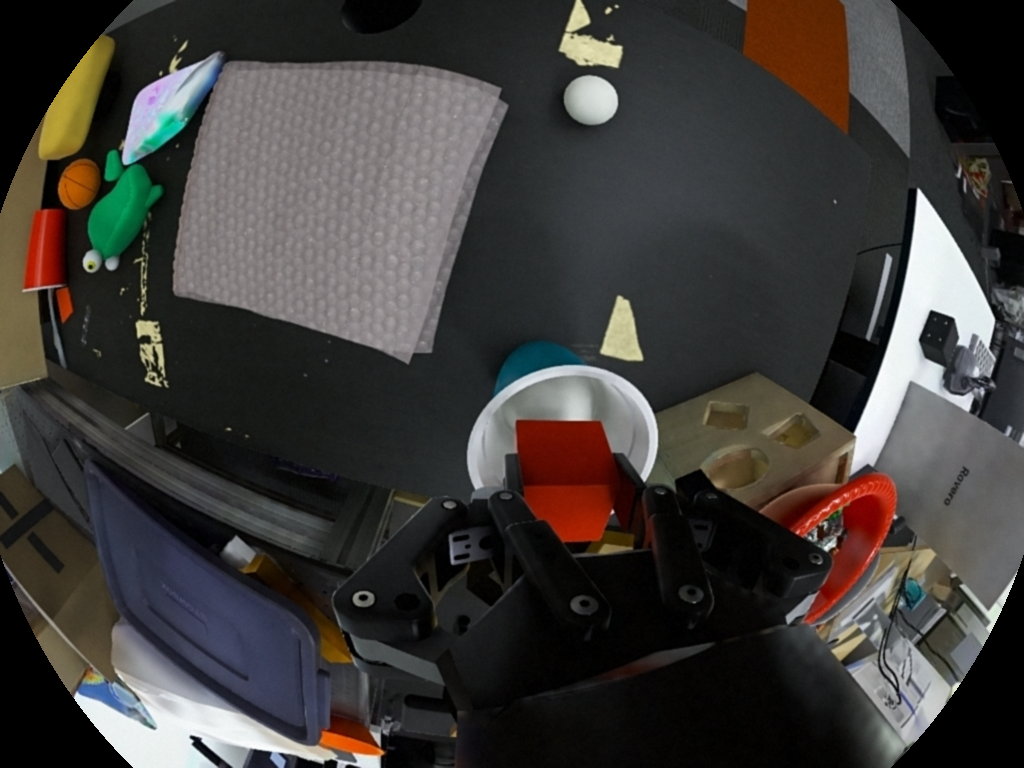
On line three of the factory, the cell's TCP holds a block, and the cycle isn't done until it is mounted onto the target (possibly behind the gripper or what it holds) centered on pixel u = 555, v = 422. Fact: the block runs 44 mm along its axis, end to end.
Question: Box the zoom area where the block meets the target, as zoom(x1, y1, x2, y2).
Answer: zoom(480, 390, 660, 570)
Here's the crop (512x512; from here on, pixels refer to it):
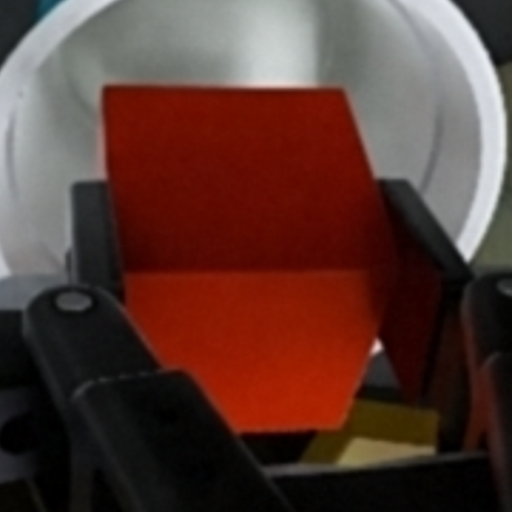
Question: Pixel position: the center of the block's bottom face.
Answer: (210, 175)
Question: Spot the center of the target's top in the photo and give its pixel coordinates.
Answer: (215, 93)
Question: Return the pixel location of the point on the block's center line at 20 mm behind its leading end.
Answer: (223, 253)
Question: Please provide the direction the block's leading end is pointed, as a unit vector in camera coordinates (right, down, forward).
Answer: [-0.03, -0.55, 0.84]
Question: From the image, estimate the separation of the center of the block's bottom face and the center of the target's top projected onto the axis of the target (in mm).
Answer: 31.4
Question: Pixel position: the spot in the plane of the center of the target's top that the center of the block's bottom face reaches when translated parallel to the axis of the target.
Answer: (189, 99)
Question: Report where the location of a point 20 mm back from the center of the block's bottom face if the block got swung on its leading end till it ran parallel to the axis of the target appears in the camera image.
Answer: (227, 235)
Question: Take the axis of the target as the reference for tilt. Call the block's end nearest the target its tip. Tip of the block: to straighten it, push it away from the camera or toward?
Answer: Away
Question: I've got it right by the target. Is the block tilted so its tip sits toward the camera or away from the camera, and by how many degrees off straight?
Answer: Tip toward the camera, 11°
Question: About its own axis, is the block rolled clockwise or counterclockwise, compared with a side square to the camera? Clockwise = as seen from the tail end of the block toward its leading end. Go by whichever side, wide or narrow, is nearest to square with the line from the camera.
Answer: Clockwise
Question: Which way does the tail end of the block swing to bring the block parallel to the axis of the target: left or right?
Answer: Right
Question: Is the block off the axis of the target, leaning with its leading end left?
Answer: No
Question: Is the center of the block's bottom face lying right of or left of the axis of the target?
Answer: Left
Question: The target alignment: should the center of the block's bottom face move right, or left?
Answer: Right
